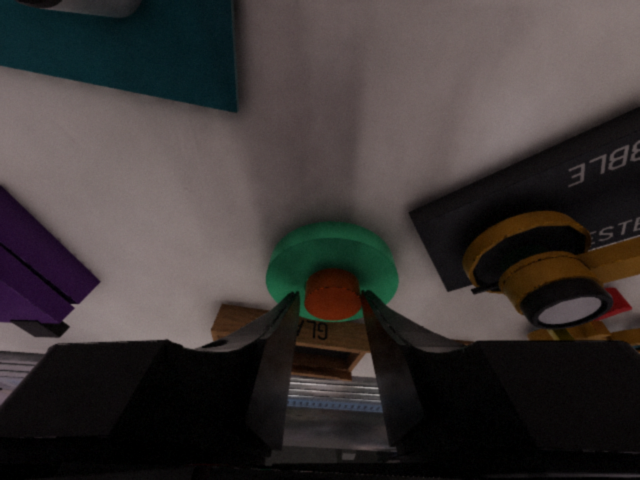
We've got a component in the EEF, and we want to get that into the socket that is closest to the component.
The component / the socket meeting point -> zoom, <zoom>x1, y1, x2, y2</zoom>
<zoom>280, 210, 400, 330</zoom>
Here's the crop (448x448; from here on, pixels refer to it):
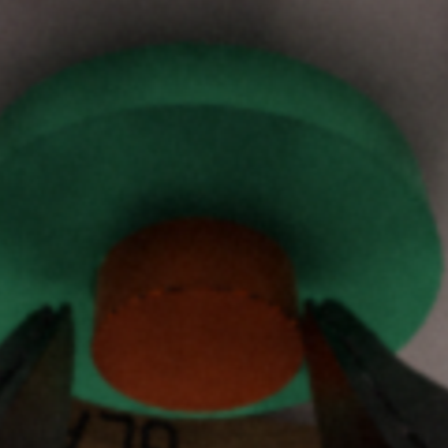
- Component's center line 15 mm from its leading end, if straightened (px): (196, 356)
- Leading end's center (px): (196, 284)
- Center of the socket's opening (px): (191, 292)
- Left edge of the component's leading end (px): (97, 285)
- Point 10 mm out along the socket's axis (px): (191, 338)
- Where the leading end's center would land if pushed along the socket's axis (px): (196, 281)
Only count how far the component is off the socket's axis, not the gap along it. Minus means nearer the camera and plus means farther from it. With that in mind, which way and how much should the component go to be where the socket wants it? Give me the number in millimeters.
+3.2 mm
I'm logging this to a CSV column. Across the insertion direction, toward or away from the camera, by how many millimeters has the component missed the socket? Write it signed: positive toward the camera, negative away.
3.2
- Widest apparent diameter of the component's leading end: 198 px
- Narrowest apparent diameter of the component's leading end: 127 px
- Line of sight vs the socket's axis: 53°
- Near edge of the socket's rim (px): (190, 224)
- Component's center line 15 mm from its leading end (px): (197, 355)
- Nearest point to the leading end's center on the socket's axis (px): (191, 295)
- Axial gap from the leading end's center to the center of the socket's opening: 0.7 mm
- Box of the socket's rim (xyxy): [90, 225, 293, 350]
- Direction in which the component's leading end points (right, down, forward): [0.02, -0.64, 0.77]
